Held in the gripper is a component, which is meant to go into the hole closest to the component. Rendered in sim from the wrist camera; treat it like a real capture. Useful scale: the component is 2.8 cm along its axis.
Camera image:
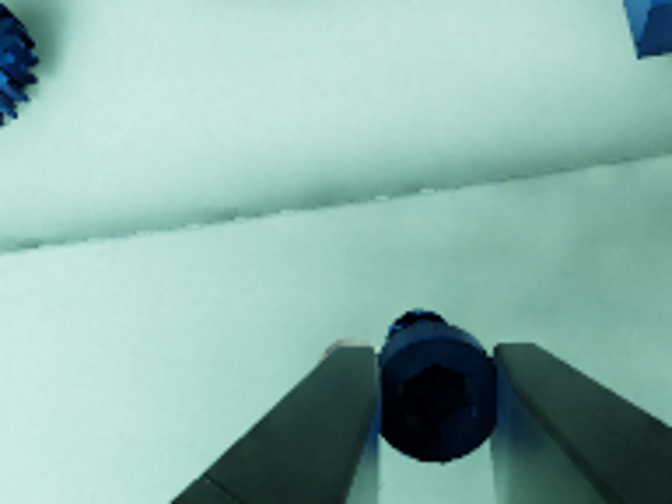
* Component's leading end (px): [419, 342]
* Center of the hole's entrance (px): [352, 370]
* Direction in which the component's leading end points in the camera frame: [0.00, -0.03, 1.00]
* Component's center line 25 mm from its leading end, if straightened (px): [406, 310]
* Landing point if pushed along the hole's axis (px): [424, 355]
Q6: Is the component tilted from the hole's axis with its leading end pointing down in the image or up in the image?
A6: Up
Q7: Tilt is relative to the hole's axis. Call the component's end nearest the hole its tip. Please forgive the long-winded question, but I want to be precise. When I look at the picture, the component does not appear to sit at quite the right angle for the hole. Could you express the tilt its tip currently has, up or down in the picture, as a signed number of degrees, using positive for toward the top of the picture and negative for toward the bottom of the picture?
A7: +19°
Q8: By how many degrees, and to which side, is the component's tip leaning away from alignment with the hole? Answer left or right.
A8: 6 degrees, left
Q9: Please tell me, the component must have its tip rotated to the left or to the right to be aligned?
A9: To the right.
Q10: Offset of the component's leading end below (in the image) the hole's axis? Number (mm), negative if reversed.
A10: -1.9
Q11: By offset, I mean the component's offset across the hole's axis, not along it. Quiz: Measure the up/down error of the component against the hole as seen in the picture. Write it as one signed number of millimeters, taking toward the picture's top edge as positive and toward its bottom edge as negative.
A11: +1.9 mm
